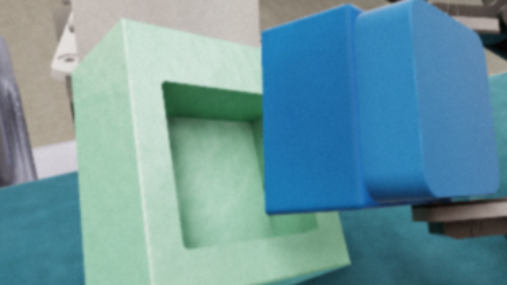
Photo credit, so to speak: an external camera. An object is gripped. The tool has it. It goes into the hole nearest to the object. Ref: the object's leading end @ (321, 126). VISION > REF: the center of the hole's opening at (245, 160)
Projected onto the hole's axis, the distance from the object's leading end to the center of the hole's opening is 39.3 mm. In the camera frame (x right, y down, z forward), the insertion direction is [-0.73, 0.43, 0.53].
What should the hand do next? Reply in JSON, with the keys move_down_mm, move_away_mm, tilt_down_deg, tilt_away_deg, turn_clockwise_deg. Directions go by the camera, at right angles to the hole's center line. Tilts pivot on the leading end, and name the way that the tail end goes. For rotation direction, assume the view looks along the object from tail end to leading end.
{"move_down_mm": -3.9, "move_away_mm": -7.6, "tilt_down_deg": -16, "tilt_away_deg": 0, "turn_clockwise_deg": 0}
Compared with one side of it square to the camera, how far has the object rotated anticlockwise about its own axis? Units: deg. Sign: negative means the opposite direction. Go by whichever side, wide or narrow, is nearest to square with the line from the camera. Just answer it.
-11
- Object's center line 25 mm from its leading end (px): (374, 117)
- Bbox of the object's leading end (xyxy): [260, 29, 372, 216]
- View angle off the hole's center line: 42 degrees
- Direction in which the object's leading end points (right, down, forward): [-0.84, 0.17, 0.51]
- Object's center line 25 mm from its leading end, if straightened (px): (366, 100)
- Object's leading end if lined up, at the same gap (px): (305, 124)
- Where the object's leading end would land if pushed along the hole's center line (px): (261, 161)
